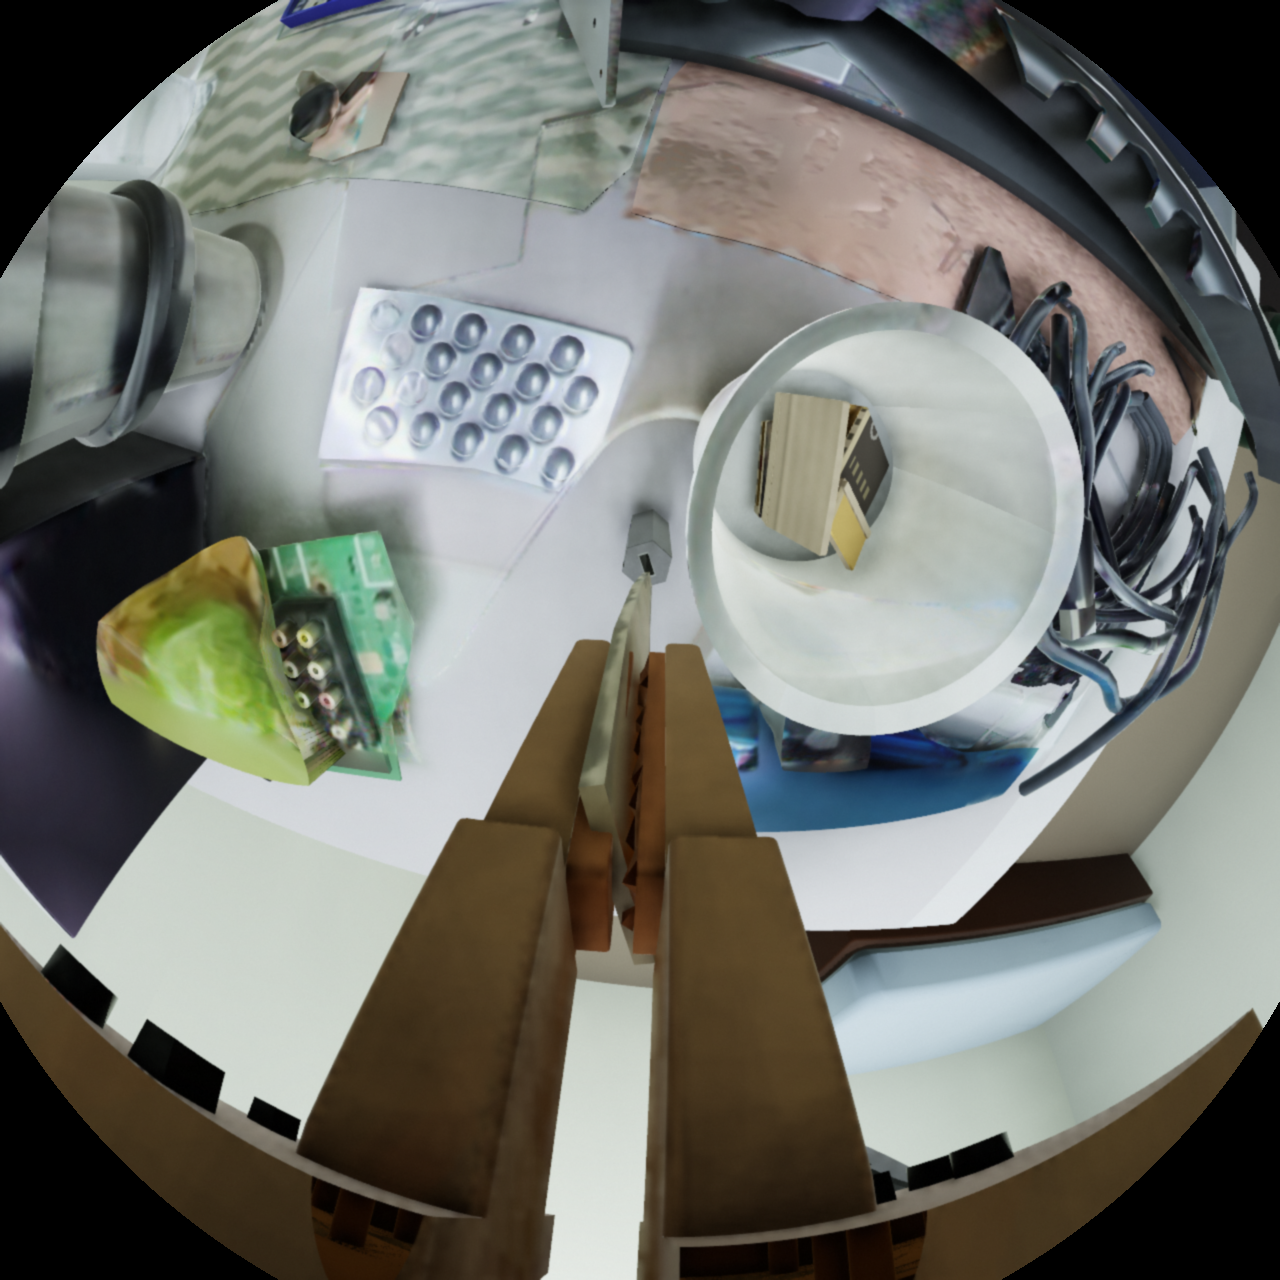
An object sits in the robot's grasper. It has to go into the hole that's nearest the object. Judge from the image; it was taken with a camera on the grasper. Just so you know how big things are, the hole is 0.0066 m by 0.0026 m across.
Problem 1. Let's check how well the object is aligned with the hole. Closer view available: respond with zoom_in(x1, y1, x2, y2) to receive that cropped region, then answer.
zoom_in(590, 530, 710, 650)
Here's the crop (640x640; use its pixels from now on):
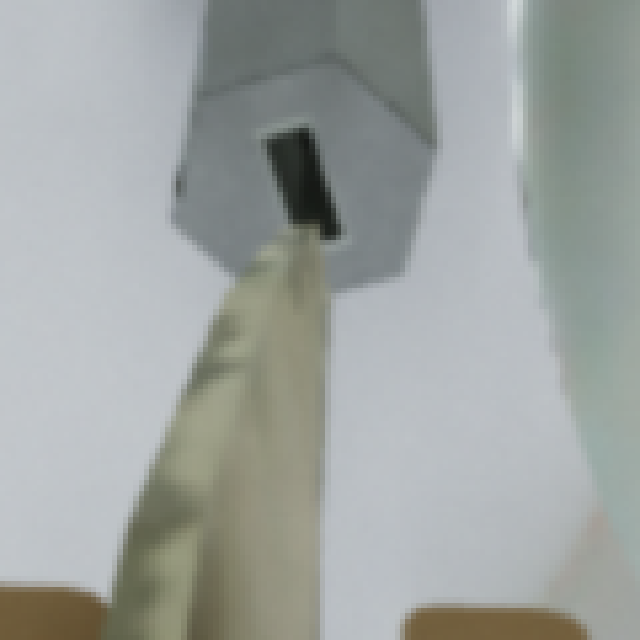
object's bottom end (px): (301, 235)
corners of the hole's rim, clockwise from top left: (261, 138), (308, 125), (344, 236), (298, 249)
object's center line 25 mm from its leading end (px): (287, 354)
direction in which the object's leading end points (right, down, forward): [0.04, -0.33, 0.94]
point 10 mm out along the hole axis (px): (300, 255)
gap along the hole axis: 8 mm
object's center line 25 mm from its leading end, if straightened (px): (294, 445)
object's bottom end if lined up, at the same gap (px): (301, 239)
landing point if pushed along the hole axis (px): (303, 183)
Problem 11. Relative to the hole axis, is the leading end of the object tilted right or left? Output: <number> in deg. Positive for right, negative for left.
1
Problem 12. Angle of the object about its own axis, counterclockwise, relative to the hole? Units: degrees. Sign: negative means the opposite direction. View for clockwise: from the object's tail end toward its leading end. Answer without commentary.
-5
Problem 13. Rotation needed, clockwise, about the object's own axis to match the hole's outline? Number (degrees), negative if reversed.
-5
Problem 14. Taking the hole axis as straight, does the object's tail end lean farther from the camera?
no
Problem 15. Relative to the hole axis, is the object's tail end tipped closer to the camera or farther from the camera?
closer
